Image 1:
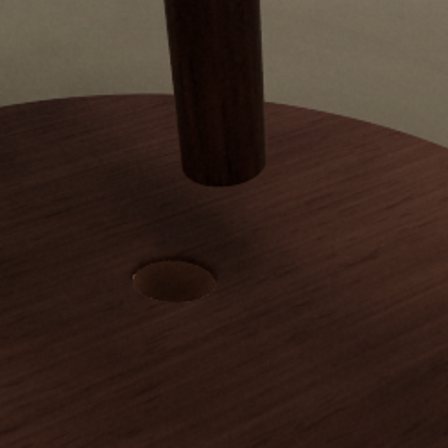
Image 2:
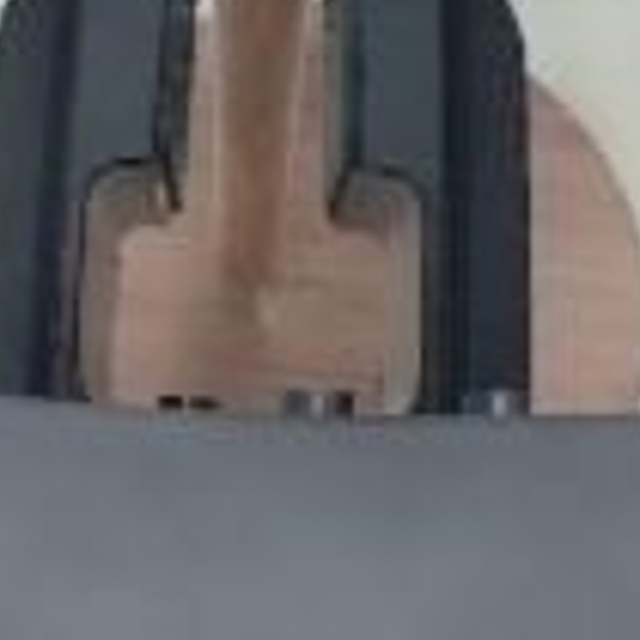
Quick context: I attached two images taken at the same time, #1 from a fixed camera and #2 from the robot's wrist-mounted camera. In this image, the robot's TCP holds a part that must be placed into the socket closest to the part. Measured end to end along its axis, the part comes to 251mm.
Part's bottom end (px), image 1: (224, 166)
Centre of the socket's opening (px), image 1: (174, 277)
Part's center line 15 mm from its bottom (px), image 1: (216, 65)
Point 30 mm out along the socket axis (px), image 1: (182, 82)
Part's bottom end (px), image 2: (248, 262)
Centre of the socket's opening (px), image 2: (289, 304)
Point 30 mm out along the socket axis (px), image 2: (272, 253)
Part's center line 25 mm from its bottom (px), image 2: (250, 220)
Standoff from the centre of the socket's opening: 17.1 mm
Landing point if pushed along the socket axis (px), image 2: (259, 290)
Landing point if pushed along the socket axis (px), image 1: (216, 270)
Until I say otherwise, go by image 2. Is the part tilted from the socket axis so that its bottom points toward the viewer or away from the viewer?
Away
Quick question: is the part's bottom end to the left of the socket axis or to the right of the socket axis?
Left
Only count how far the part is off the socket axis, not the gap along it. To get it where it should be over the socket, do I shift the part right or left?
right
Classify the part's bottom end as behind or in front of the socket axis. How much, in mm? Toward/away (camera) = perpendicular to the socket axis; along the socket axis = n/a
5.0 mm behind
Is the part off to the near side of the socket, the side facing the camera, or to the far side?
far
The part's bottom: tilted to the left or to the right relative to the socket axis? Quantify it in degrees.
7° left
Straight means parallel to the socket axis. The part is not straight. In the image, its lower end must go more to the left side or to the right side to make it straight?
right
